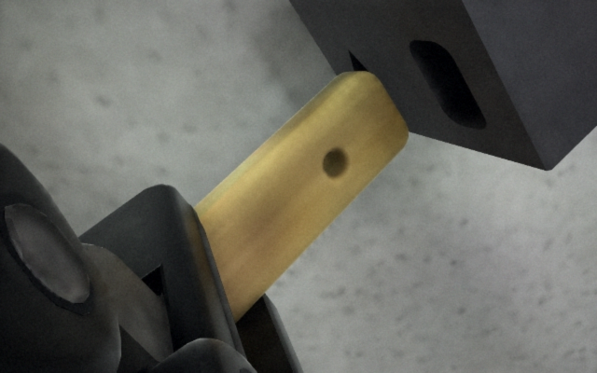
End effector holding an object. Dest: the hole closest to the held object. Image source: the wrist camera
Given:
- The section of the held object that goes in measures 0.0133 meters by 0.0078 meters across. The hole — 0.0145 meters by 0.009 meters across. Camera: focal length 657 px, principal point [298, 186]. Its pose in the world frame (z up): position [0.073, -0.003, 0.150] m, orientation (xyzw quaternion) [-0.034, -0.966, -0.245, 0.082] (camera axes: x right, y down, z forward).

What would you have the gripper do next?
Tilt the object's tail end 3° up in the image and 7° farther from the camera, pivoting on its leading end. Roll it 2° clockwise, as seen from its tail end. Move the object 4.4 mm down in the image and 5.6 mm closer to the camera. Then slide it straight in.
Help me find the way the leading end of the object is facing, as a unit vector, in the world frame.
[-0.78, -0.43, -0.45]
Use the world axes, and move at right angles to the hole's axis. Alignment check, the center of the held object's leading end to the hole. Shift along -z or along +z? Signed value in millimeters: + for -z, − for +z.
-6.6
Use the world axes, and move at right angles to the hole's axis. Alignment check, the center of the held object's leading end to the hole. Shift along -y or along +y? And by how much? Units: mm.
0.3 mm -y
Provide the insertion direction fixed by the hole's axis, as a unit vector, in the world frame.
[-0.82, -0.47, -0.33]
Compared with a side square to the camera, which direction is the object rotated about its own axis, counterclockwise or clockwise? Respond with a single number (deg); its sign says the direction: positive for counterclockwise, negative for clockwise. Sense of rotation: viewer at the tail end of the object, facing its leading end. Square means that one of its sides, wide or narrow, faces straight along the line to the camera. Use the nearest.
-26
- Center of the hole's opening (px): [447, 85]
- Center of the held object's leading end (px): [382, 100]
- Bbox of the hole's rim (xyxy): [409, 40, 486, 130]
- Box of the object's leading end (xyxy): [345, 63, 420, 135]
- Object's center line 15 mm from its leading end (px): [309, 172]
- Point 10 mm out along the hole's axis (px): [393, 134]
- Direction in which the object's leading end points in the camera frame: [0.68, -0.67, 0.30]
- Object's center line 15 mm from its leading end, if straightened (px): [303, 170]
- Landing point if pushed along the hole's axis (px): [412, 73]
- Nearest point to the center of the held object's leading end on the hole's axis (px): [416, 114]
